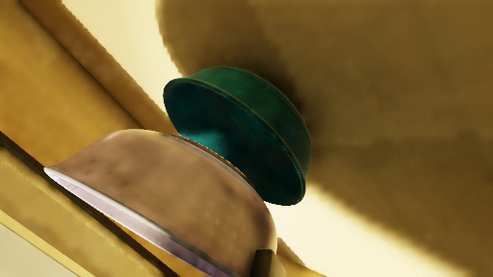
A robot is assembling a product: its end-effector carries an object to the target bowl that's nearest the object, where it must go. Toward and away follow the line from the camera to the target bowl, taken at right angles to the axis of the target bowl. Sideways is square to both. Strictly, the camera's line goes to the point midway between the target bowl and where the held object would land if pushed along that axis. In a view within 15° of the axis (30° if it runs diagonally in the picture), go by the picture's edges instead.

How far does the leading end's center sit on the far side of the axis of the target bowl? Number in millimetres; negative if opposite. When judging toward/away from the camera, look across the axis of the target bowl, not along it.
-27.2

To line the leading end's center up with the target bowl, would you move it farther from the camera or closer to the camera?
farther

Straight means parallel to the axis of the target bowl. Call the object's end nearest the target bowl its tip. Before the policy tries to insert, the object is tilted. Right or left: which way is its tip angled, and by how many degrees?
Left, 8 degrees

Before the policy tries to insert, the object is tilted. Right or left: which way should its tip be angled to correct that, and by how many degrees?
Right, 8 degrees

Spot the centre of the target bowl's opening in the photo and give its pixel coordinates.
[228, 150]

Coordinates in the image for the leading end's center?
[204, 172]

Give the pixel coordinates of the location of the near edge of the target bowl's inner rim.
[256, 118]

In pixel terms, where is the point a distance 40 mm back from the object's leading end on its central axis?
[160, 240]

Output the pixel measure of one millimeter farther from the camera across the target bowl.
0.6

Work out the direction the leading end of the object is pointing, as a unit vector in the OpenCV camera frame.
[0.45, -0.76, 0.47]

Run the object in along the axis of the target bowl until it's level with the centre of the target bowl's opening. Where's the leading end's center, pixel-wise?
[236, 134]

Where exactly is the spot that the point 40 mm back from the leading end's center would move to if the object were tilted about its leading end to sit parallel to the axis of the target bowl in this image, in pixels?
[151, 233]

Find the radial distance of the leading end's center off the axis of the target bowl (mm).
27.3 mm
